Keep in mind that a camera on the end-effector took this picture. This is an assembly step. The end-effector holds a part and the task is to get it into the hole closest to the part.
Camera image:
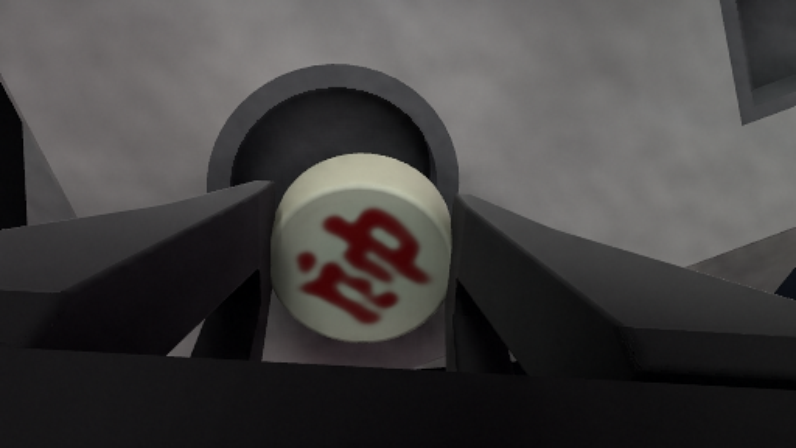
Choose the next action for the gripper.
Swing the part's tail end 9 degrees right and 5 degrees closer to the camera, pivoting on its leading end. Move the part 2.7 mm left and 6.1 mm closer to the camera. Then guide it straight in.

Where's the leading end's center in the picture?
(363, 232)

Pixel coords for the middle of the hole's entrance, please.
(335, 189)

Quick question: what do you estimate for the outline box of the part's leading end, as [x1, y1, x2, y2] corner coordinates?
[275, 150, 452, 305]

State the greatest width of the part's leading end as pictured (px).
177 px

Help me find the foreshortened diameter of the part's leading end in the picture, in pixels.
154 px

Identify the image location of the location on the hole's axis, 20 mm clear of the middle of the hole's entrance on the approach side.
(346, 241)

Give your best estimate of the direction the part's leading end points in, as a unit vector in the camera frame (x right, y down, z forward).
[0.00, -0.48, 0.88]

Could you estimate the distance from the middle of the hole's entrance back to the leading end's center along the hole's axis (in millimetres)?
4.0 mm

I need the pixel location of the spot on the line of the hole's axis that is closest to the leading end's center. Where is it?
(337, 198)

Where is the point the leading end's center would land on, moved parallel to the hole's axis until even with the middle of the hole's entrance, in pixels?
(360, 221)

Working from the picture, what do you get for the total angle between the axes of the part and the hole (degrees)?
10 degrees
